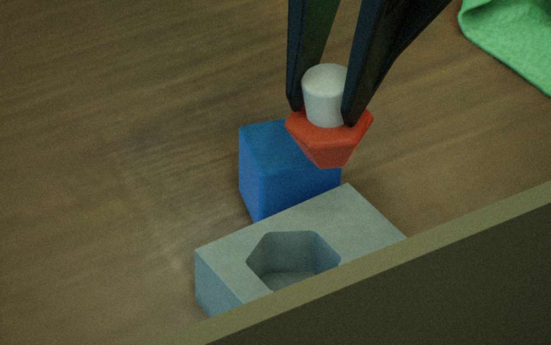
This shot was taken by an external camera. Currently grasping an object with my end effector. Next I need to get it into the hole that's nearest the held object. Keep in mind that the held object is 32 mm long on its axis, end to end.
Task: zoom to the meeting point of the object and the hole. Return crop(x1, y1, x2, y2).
crop(160, 10, 480, 330)
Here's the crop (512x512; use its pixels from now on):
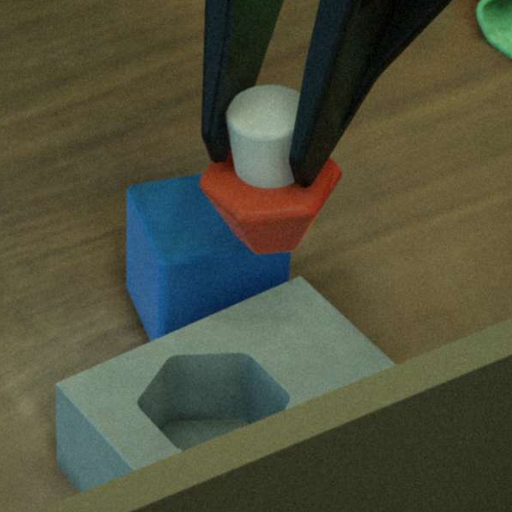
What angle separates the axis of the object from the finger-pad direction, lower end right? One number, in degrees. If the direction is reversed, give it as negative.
2
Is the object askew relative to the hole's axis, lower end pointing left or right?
right
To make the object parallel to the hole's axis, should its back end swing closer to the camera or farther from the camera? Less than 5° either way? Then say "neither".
neither
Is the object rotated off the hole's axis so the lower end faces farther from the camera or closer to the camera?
farther
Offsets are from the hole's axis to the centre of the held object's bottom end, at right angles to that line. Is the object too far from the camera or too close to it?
Too far from the camera, by 24.8 mm.
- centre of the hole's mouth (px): [213, 400]
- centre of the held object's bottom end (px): [272, 232]
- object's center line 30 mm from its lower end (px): [269, 117]
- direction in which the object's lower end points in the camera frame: [0.05, 0.74, 0.67]
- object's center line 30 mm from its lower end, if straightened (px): [279, 115]
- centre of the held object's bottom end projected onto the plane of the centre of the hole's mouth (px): [266, 322]
